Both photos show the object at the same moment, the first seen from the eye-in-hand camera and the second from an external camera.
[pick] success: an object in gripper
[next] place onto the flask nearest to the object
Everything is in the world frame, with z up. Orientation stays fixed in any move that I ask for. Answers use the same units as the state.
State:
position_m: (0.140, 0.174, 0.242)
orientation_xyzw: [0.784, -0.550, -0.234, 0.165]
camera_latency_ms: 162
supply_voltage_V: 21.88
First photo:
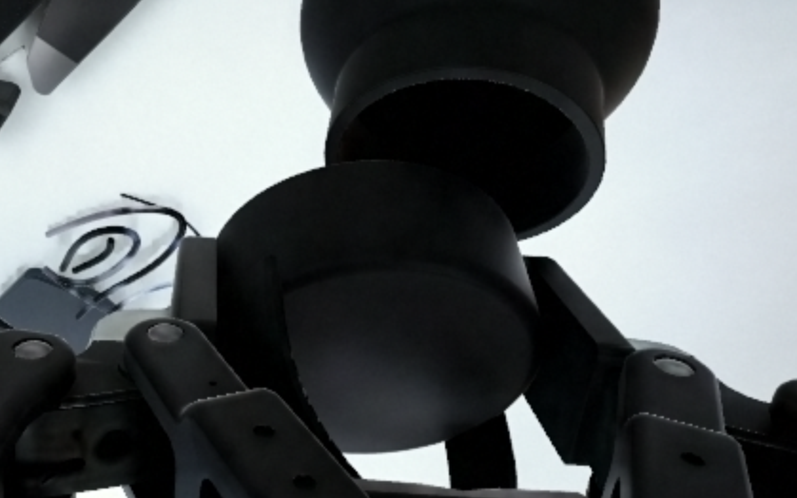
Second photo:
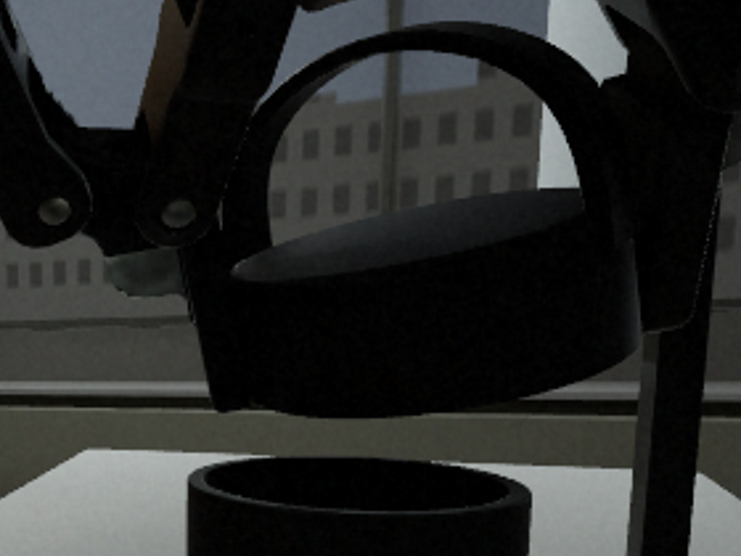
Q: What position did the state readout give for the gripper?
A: (0.140, 0.174, 0.242)
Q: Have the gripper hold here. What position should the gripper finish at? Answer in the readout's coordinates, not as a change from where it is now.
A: (0.140, 0.174, 0.242)
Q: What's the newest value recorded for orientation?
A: [0.784, -0.550, -0.234, 0.165]
